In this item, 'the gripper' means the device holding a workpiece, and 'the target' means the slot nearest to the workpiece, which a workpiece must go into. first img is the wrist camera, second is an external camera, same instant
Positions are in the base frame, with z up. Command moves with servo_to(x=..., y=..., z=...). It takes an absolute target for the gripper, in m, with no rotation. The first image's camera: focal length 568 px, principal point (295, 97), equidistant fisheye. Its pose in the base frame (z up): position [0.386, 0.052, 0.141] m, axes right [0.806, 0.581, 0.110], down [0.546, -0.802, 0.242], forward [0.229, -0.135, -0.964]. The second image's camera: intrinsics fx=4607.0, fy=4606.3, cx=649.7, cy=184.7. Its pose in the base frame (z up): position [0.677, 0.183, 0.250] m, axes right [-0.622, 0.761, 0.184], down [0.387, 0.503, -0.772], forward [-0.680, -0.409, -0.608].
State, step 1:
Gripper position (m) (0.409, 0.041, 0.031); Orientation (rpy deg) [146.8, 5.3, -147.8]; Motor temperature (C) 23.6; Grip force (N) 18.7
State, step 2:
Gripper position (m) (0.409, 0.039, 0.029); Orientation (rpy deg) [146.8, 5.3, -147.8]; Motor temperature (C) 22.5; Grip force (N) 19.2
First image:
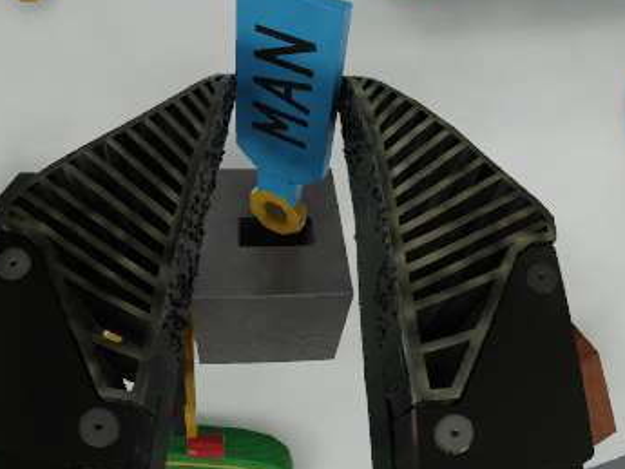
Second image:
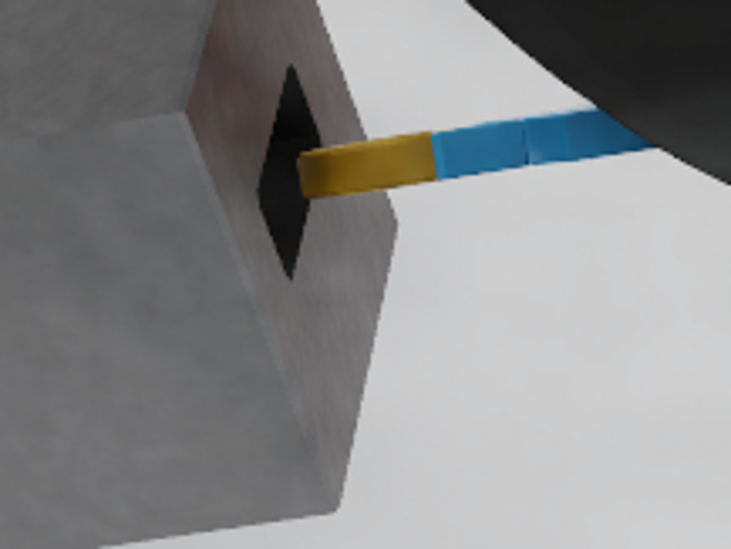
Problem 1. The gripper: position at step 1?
(0.409, 0.041, 0.031)
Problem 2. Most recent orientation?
[146.8, 5.3, -147.8]
